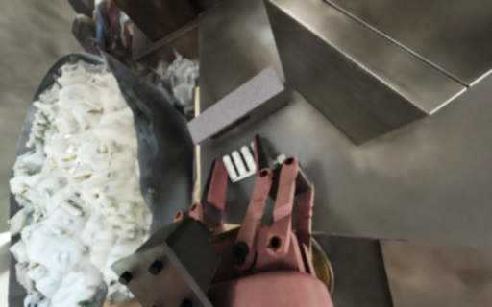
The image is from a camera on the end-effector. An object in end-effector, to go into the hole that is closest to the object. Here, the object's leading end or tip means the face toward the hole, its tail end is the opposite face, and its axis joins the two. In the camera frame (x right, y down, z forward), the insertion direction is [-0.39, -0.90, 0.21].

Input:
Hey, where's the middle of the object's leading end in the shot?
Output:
[239, 149]

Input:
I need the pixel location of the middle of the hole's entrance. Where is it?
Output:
[229, 128]

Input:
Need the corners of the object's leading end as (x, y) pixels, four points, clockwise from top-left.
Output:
[221, 158], [255, 140], [257, 140], [224, 157]

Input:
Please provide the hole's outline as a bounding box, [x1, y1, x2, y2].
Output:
[210, 115, 250, 139]

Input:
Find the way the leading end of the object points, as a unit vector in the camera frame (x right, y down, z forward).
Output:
[-0.40, -0.91, 0.15]

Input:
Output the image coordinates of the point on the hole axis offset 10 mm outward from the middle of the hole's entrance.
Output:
[233, 136]

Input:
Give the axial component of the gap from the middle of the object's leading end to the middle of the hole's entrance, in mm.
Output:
20.0 mm

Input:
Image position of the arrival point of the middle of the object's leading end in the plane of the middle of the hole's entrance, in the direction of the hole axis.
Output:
[232, 134]

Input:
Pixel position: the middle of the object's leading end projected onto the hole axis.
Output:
[236, 145]

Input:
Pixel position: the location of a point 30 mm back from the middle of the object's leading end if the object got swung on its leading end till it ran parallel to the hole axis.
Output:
[249, 173]

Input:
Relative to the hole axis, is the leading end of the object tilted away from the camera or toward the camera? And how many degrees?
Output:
toward, 3.9°

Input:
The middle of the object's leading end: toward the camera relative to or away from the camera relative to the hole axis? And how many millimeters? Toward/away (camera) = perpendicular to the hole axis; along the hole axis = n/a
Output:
Can't tell exactly from this view: somewhere between 14.0 mm away and 25.0 mm away. A closer look or another angle would help.
